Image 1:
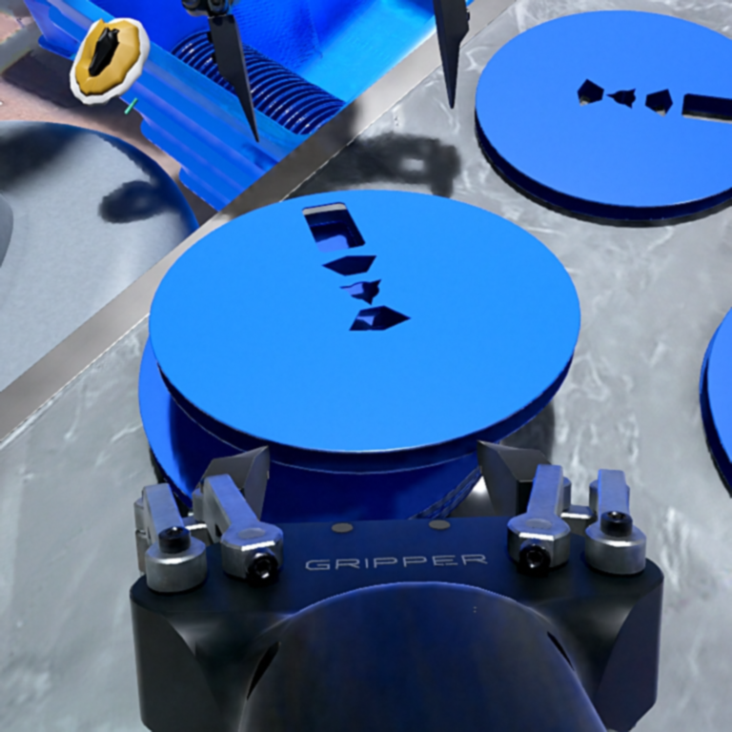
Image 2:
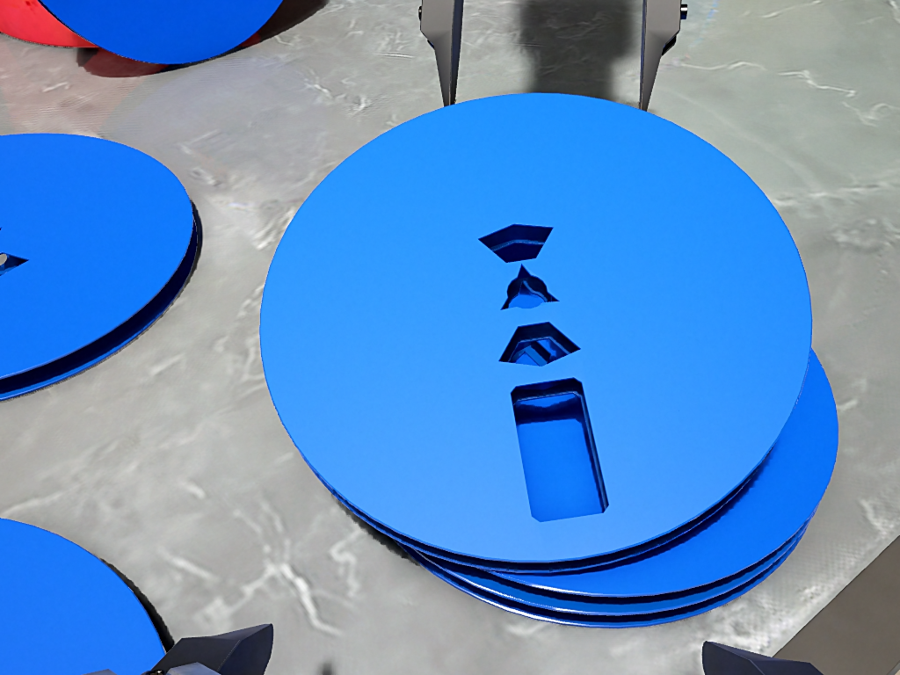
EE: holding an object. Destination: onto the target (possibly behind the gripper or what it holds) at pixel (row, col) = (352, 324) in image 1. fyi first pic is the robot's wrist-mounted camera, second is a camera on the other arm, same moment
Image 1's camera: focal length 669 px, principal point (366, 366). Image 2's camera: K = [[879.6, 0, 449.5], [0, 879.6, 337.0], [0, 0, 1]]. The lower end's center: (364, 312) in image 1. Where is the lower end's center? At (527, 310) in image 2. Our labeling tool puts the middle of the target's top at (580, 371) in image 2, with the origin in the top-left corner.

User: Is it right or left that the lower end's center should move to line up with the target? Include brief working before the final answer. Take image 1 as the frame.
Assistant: Lower end at (364, 312), target at (324, 352)
Gap along the axis ≈ 27.8 mm
Pushed straight on, it lands at (369, 346)
Its miss has a component of 45.1 px right
Scale that way ≈ 2.13 px/mm
Offset = 45.1 / 2.13 = 21.2 mm
Answer: Left
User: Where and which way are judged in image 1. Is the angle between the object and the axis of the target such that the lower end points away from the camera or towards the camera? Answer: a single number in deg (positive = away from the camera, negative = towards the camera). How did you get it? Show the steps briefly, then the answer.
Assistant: Lower end at (364, 312)
10 mm back along its center line: (363, 293)
If it were straight, that would be at (362, 298)
The difference has a component of 5.2 px away from the camera
At about 1.9 px/mm, that's 5.2 / 1.9 = 2.7 mm
Its rear end leans asin(2.7 / 10) = 16° that way, so its lower end points towards the camera
Answer: -16
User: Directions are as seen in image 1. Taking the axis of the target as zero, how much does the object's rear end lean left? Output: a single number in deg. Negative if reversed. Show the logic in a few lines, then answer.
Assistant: Lower end at (364, 312)
10 mm back along its center line: (363, 293)
If it were straight, that would be at (362, 298)
The difference has a component of 2.6 px right
At about 2.36 px/mm, that's 2.6 / 2.36 = 1.1 mm
Its rear end leans asin(1.1 / 10) = 6° that way, so its lower end points left
Answer: -6
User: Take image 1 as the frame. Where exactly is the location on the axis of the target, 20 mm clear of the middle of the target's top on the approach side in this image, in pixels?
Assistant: (318, 328)
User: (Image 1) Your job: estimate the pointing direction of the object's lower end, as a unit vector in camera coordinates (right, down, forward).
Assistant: [0.02, 0.74, 0.67]
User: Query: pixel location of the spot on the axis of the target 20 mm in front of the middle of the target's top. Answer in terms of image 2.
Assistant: (587, 331)
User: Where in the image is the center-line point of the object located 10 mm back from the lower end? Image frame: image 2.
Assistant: (527, 294)
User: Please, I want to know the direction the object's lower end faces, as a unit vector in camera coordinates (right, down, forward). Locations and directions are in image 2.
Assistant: [0.09, 0.50, 0.86]
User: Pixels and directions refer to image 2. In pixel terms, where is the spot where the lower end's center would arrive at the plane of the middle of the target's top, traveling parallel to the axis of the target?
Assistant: (521, 367)
